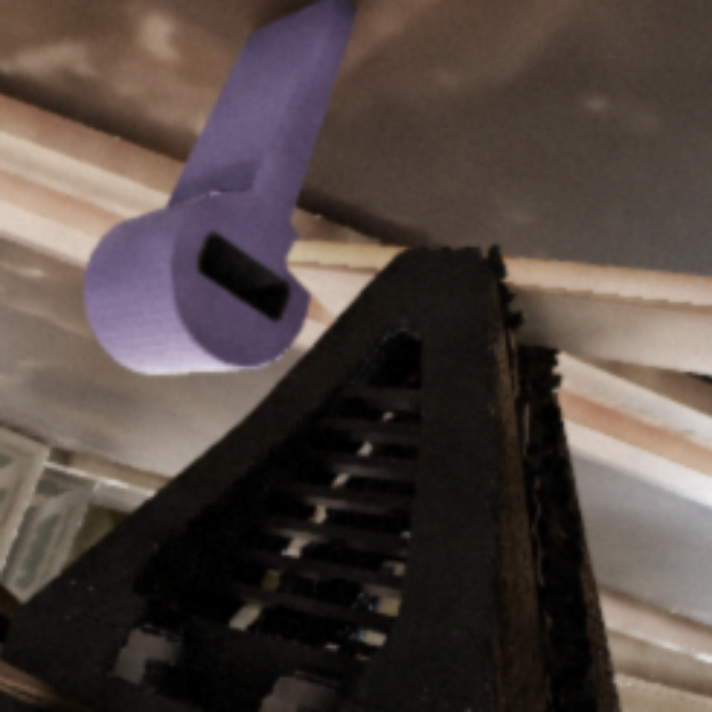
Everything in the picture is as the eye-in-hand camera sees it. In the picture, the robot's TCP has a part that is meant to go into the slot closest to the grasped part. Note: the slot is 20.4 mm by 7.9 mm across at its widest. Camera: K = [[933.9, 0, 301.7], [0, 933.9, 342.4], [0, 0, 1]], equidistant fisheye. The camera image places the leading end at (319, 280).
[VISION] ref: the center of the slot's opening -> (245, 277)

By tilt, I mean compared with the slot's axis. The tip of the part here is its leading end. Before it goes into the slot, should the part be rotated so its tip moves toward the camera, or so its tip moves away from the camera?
It should be rotated so its tip moves away from the camera.
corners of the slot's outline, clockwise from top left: (212, 231), (289, 285), (277, 322), (197, 269)
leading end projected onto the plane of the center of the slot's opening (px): (238, 293)
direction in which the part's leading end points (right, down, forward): [-0.76, -0.13, 0.64]
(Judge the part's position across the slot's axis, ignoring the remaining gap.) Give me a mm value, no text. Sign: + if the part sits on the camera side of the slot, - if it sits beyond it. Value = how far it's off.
2.1
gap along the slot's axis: 21.6 mm
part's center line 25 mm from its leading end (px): (447, 295)
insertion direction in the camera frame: [-0.67, 0.06, 0.74]
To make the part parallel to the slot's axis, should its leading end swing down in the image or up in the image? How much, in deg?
12 degrees down
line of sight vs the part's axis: 51 degrees
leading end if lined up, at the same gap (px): (325, 263)
